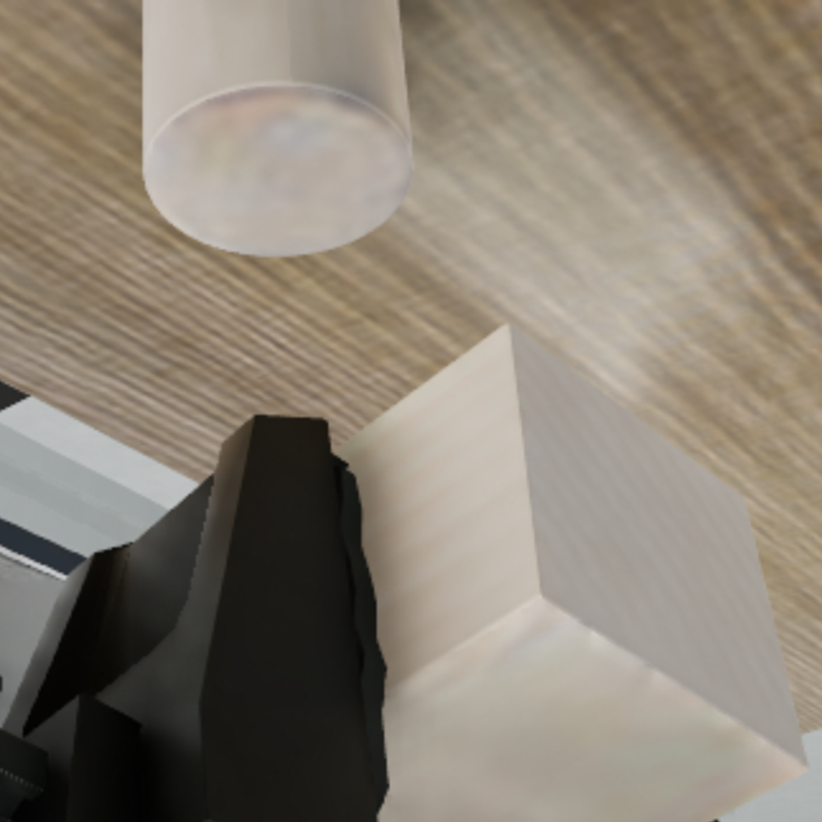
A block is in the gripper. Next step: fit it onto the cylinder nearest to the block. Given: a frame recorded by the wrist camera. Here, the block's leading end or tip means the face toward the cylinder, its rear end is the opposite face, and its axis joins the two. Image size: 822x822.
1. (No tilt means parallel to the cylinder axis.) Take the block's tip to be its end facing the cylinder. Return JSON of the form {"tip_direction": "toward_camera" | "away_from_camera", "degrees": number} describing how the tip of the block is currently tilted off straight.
{"tip_direction": "away_from_camera", "degrees": 14.8}
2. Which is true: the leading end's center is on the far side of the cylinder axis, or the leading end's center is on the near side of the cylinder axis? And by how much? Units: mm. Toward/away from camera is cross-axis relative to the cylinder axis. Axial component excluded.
near side, 5 mm
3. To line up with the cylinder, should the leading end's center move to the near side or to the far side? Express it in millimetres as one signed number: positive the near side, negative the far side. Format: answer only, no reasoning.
-5
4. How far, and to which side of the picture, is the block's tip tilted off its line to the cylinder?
3.3° to the right
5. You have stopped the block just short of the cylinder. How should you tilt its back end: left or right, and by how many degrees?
Right, 3.3°
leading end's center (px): (373, 587)
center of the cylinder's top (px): (280, 178)
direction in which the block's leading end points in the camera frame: [-0.04, -0.71, 0.71]
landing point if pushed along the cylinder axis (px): (341, 143)
